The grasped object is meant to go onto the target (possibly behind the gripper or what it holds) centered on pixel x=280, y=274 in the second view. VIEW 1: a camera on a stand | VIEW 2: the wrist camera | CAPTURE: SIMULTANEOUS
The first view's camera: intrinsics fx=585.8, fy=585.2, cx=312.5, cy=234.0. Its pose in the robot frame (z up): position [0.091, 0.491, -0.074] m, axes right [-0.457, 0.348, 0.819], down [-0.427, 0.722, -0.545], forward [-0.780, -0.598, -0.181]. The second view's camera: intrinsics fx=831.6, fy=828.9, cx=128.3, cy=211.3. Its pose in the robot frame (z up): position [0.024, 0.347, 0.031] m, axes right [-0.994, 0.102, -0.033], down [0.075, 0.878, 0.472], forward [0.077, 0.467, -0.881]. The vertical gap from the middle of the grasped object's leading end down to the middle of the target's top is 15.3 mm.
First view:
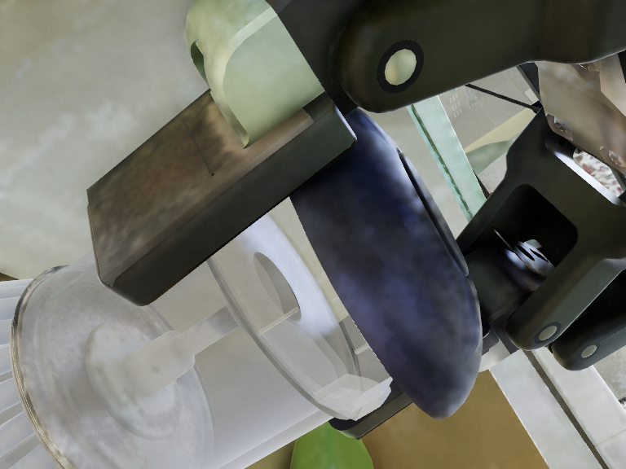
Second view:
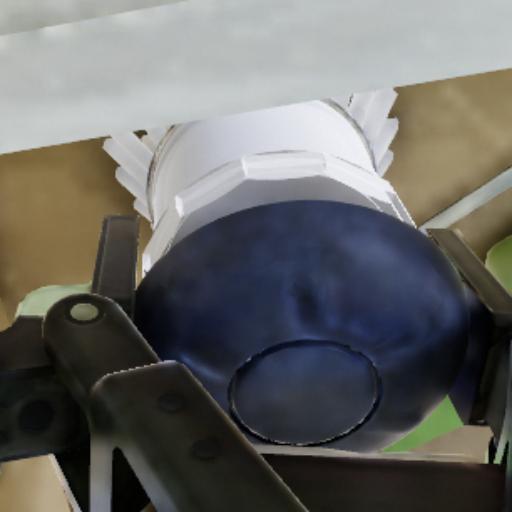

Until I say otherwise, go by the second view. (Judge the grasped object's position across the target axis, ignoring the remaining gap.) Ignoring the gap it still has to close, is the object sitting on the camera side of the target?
No

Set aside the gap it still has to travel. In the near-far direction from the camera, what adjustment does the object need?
Move it nearer the camera.

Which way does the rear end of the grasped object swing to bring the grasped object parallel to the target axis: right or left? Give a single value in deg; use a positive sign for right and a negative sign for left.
+1

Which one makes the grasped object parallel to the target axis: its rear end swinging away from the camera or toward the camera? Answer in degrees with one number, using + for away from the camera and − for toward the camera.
-6

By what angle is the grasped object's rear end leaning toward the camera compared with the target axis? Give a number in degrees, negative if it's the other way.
-6

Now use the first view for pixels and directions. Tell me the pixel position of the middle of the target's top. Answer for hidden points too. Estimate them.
(280, 284)

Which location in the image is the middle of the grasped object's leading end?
(360, 252)

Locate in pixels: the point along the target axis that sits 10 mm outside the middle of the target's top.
(326, 253)

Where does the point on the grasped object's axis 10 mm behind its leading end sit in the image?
(413, 224)

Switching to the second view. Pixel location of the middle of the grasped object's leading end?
(292, 337)

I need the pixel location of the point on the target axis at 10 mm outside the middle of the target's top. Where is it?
(287, 304)

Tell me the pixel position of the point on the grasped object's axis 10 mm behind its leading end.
(300, 379)

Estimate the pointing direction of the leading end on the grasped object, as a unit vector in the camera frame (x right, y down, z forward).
[0.02, -0.57, 0.82]

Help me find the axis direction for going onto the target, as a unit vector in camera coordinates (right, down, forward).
[0.03, -0.47, 0.88]

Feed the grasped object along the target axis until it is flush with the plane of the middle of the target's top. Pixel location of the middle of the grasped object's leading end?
(281, 289)

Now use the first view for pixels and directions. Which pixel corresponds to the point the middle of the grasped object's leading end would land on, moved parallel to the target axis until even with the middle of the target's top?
(286, 299)

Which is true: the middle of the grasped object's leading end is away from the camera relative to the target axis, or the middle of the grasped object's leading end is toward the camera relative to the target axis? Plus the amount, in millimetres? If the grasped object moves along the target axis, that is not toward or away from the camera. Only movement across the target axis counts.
Toward, 2 mm

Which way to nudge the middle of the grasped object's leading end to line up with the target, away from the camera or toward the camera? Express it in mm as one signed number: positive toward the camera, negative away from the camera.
-2
